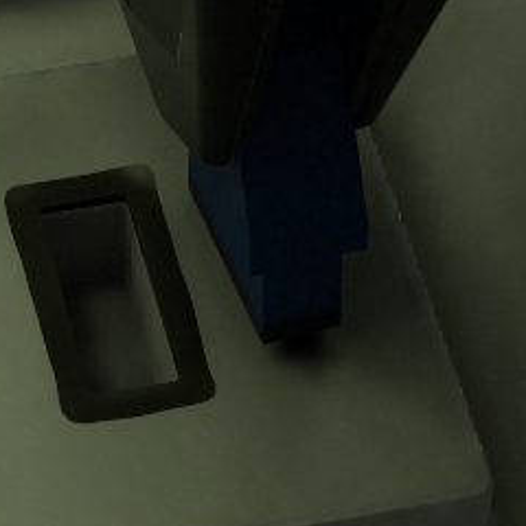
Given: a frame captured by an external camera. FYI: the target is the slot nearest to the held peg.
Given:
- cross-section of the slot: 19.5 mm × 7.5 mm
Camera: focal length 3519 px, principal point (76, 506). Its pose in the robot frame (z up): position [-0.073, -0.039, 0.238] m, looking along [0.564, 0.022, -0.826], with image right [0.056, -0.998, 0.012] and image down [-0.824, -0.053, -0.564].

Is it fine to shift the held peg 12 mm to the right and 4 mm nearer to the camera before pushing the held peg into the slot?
Not yet. That move goes the wrong way. Tilt the held peg's back end 3° to the right and 5° nearer to the camera, pivoting on its bottom. Twist it 5° clockwise, as seen from its back end. Move the held peg 12 mm to the left and 4 mm nearer to the camera. Then push it straight in.
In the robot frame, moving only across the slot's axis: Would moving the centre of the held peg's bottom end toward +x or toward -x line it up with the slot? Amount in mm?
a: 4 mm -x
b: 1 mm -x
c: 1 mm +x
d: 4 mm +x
a
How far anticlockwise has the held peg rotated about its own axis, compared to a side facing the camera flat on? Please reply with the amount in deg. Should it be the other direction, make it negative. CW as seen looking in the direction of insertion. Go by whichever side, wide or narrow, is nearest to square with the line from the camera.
20
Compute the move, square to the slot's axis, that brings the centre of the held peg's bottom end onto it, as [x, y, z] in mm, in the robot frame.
[-3.6, 12.2, 0.0]
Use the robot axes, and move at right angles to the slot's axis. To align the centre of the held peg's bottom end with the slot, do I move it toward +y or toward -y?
+y
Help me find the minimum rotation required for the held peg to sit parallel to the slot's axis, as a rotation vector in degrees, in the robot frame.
[3, -5, 0]
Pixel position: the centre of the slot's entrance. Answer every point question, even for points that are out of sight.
(109, 292)
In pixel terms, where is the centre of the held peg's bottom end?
(263, 255)
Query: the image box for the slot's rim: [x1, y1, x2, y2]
[37, 192, 182, 396]
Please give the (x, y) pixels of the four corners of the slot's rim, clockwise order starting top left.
(37, 207), (127, 192), (182, 380), (89, 396)
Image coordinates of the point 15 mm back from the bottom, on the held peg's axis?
(265, 119)
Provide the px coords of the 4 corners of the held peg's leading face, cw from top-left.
(188, 188), (264, 169), (341, 325), (262, 345)
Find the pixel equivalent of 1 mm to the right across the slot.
12.5
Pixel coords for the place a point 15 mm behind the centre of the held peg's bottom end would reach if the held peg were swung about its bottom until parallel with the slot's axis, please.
(274, 133)
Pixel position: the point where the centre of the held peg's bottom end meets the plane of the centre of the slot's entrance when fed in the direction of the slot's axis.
(262, 264)
